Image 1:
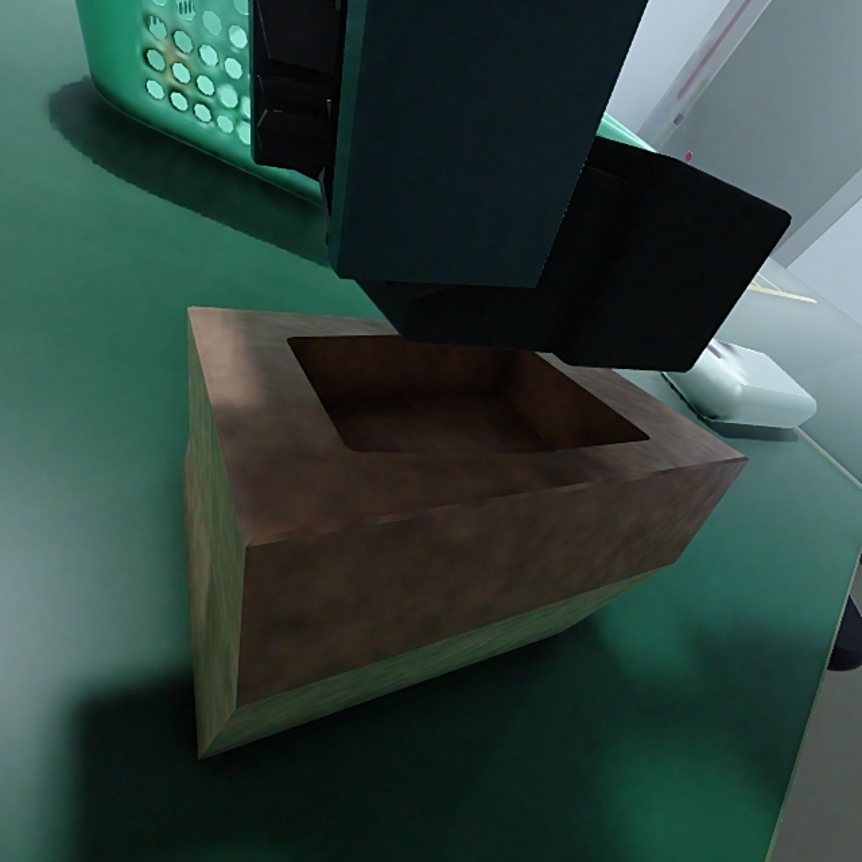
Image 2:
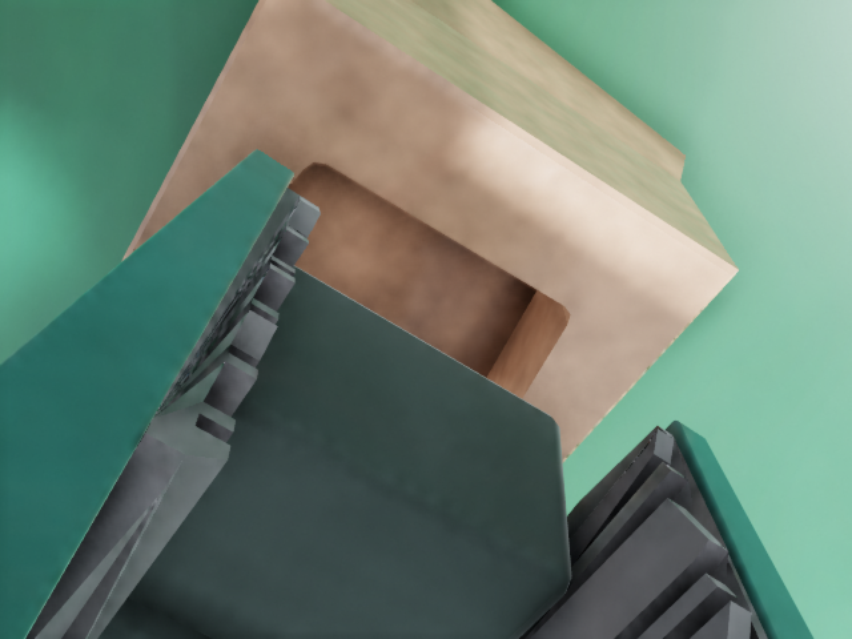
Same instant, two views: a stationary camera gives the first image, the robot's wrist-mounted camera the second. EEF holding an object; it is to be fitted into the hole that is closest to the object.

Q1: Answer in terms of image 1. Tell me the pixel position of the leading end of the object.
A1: (505, 308)
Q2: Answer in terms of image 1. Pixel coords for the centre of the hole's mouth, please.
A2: (465, 383)
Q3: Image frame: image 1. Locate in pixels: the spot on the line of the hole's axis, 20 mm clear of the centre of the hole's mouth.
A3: (495, 287)
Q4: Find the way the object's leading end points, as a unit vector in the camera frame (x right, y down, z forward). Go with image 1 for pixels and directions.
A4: [-0.30, 0.79, 0.53]
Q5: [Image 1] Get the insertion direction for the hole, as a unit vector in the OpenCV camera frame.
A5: [-0.24, 0.83, 0.50]
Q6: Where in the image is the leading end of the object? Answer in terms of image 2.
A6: (296, 509)
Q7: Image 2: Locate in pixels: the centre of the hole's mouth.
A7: (324, 413)
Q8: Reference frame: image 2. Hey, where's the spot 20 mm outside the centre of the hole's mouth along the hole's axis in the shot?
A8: (306, 510)
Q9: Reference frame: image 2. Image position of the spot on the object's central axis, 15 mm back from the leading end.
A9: (268, 600)
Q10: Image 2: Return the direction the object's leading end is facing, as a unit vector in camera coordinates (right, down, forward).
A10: [0.08, -0.49, 0.87]
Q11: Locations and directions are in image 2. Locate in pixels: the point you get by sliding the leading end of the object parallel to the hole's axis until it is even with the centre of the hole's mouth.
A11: (311, 431)
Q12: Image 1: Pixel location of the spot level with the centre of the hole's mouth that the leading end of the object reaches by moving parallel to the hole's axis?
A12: (480, 383)
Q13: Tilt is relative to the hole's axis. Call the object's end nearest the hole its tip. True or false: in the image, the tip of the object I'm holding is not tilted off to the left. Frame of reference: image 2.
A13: True
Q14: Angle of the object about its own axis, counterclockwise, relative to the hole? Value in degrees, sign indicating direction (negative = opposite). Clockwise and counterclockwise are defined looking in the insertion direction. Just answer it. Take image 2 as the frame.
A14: 0.4
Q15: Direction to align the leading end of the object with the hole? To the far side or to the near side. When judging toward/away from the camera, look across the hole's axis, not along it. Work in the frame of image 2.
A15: Near side
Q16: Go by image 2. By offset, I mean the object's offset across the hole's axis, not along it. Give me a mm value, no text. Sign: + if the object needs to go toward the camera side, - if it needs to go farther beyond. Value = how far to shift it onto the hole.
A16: 3.6
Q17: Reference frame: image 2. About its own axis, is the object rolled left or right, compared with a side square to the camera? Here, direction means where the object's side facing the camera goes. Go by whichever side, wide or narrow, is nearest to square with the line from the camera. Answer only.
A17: Right
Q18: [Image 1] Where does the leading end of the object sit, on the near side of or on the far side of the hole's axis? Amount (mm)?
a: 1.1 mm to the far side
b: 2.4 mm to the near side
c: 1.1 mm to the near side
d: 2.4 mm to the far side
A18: d
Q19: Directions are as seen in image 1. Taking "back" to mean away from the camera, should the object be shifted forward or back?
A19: forward
